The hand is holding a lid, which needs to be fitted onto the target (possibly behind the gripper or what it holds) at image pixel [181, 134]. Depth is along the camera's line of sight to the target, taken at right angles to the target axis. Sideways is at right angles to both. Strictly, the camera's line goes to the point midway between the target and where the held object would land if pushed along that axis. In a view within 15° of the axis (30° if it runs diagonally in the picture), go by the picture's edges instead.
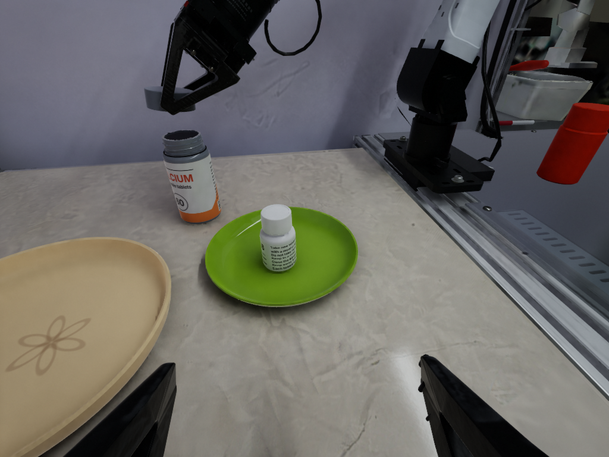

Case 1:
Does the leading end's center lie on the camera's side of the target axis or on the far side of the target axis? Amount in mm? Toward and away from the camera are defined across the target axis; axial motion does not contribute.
Can't tell exactly from this view: somewhere between 13 mm to the far side and 30 mm to the far side. I'd look again from closer, or from another side.
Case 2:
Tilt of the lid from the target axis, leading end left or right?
Left
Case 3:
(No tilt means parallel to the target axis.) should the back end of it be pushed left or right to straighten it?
left
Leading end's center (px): [171, 107]
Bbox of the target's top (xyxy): [161, 129, 200, 140]
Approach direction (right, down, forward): [0.01, 0.82, 0.57]
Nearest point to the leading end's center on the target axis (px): [175, 110]
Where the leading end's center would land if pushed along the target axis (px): [177, 130]
